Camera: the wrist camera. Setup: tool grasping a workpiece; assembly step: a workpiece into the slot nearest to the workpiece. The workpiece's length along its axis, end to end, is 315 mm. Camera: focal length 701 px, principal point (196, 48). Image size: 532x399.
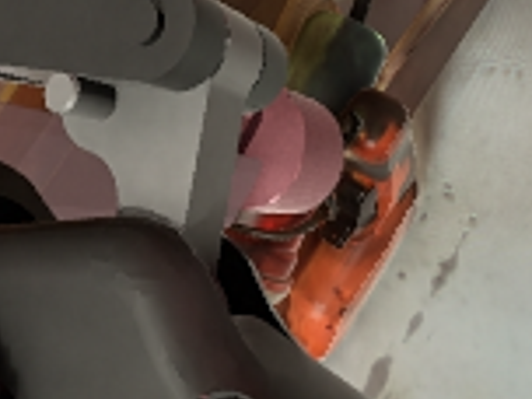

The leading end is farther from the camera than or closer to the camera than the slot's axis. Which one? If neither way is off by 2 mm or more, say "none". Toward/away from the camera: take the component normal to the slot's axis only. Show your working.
Leading end at (245, 195), slot at (244, 142)
Gap along the axis ≈ 0.8 mm
Pushed straight in, it lands at (246, 195)
Its miss has a component of 11.5 px closer to the camera
Scale that way ≈ 1.93 px/mm
Offset = 11.5 / 1.93 = 6.0 mm
So: closer
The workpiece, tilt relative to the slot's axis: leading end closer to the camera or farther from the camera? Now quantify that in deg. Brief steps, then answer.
If it were straight, the workpiece would be seen about 29° from end-on
It's seen about 29° from end-on
Its back end leans 29 - 29 = 0°
So: 0°
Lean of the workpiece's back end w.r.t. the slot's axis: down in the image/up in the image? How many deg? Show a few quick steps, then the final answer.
Leading end at (245, 195)
50 mm back along its center line: (184, 187)
If it were straight, that would be at (183, 187)
The difference has a component of 0.3 px up in the image
At about 2.61 px/mm, that's 0.3 / 2.61 = 0.1 mm
Its back end leans asin(0.1 / 50) = 0° that way
So: 0°
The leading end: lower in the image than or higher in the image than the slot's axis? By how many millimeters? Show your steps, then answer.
Leading end at (245, 195), slot at (244, 142)
Gap along the axis ≈ 0.8 mm
Pushed straight in, it lands at (246, 195)
Its miss has a component of 51.8 px down in the image
Scale that way ≈ 2.23 px/mm
Offset = 51.8 / 2.23 = 23.2 mm
So: lower, 23.2 mm
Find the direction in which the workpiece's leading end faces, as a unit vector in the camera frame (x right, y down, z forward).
[0.54, 0.23, 0.81]
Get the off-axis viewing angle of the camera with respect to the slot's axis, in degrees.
30°
